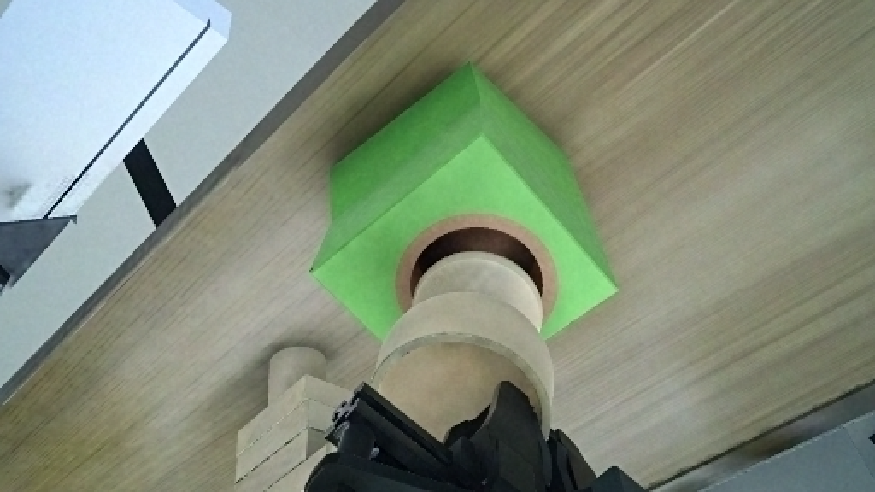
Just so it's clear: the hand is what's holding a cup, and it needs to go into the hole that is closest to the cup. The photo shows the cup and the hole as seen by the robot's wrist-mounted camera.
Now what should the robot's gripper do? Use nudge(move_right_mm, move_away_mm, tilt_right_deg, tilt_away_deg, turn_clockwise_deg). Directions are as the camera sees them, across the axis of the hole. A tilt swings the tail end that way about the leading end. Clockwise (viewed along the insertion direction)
nudge(-0.1, -6.0, 5, 3, 0)

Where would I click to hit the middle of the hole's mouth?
[476, 287]

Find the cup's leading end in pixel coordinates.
[476, 310]

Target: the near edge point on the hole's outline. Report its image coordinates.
[475, 227]

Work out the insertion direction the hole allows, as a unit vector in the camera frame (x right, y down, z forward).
[0.04, -0.43, 0.90]

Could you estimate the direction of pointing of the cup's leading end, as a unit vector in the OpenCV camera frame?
[0.13, -0.38, 0.92]

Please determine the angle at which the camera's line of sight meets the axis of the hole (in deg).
29

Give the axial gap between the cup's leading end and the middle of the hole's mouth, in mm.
4.3

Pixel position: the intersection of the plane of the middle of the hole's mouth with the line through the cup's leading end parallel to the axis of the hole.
[476, 303]

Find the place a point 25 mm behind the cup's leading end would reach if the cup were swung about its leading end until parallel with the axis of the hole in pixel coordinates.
[477, 354]
